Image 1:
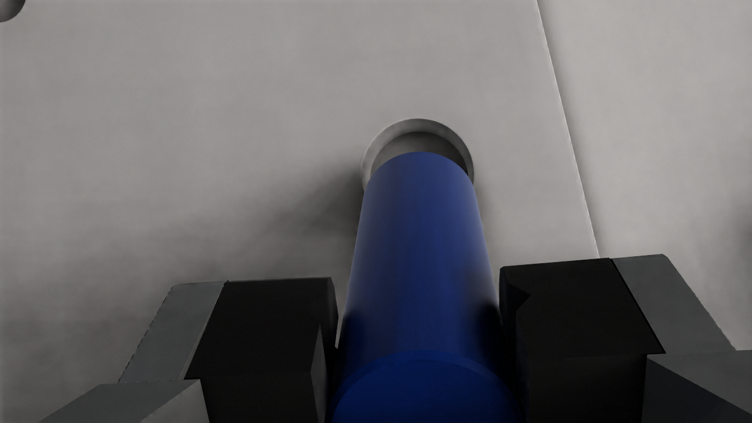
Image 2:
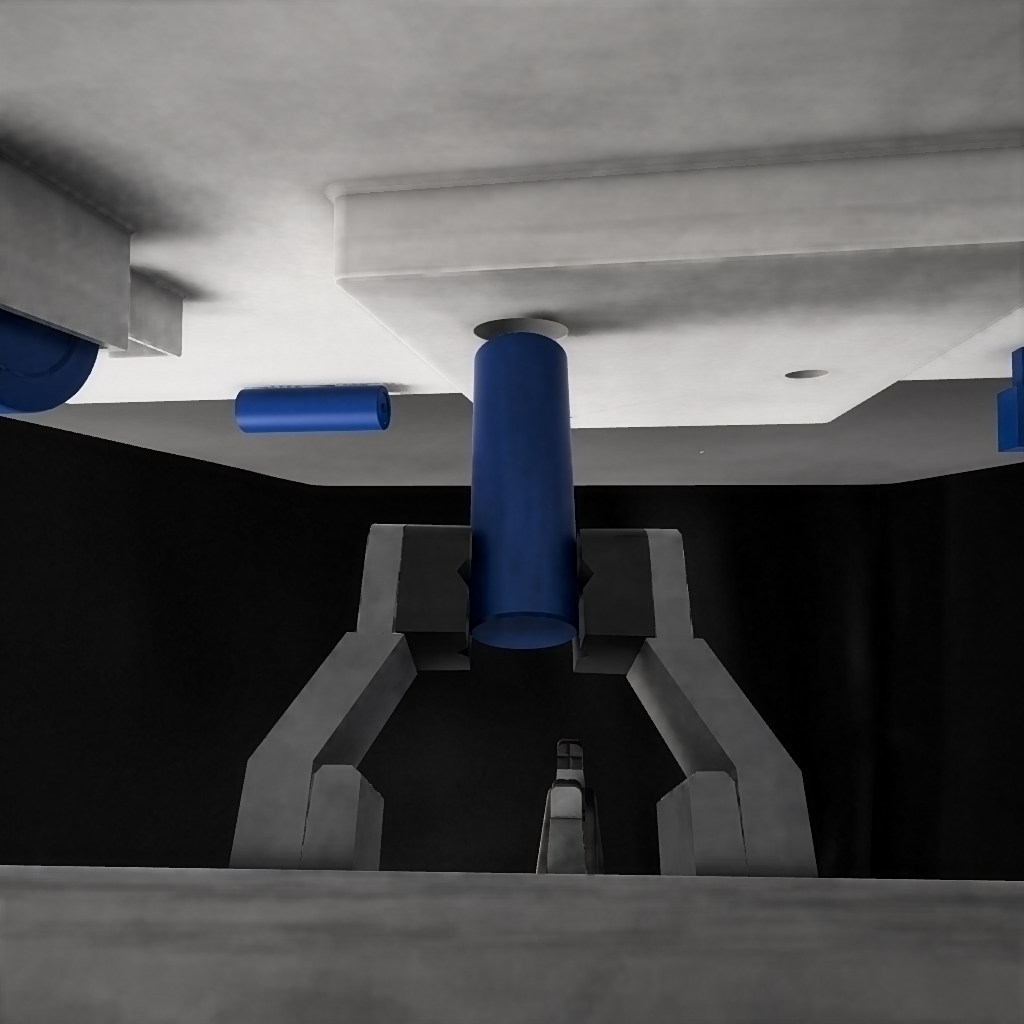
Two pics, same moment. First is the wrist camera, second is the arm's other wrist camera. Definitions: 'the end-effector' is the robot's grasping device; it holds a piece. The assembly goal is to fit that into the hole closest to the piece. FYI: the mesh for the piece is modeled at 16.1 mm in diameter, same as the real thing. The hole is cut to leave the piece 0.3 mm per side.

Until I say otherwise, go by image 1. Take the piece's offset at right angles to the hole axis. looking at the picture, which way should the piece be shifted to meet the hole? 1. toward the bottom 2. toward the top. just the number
2
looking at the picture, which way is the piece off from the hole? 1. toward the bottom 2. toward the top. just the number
1
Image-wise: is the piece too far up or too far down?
Too far down
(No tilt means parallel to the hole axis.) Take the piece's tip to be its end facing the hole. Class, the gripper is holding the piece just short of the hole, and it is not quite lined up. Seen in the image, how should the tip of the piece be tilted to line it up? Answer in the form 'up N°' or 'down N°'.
down 25°
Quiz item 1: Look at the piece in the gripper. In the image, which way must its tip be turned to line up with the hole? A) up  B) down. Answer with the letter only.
B
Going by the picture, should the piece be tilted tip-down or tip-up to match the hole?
tip-down
